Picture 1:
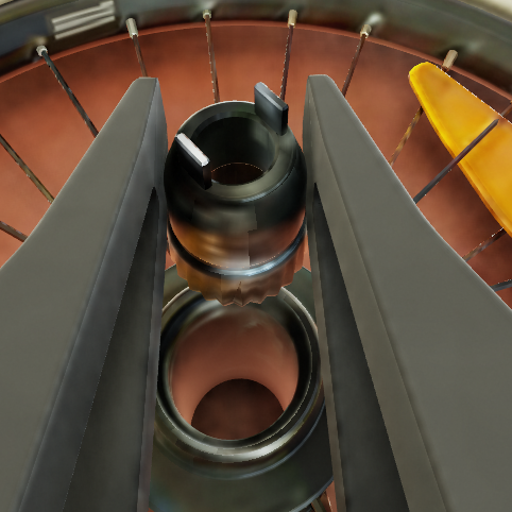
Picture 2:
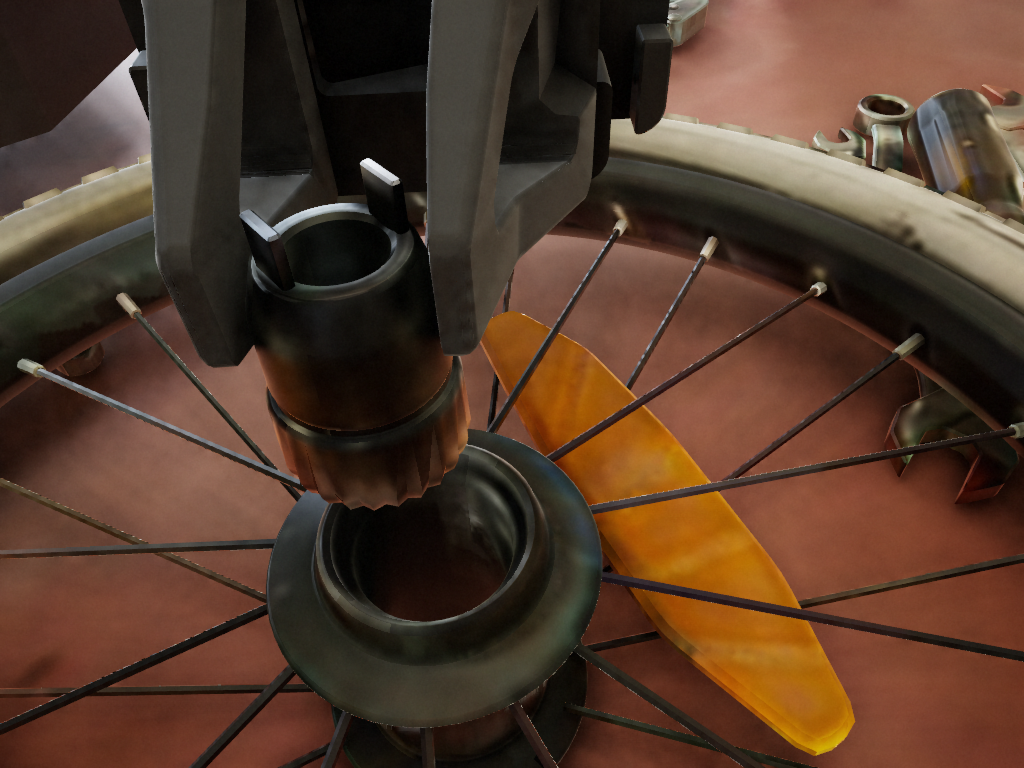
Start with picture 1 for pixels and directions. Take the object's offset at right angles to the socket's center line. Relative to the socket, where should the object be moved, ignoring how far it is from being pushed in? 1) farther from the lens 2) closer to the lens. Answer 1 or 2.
2

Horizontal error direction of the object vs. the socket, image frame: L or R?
R
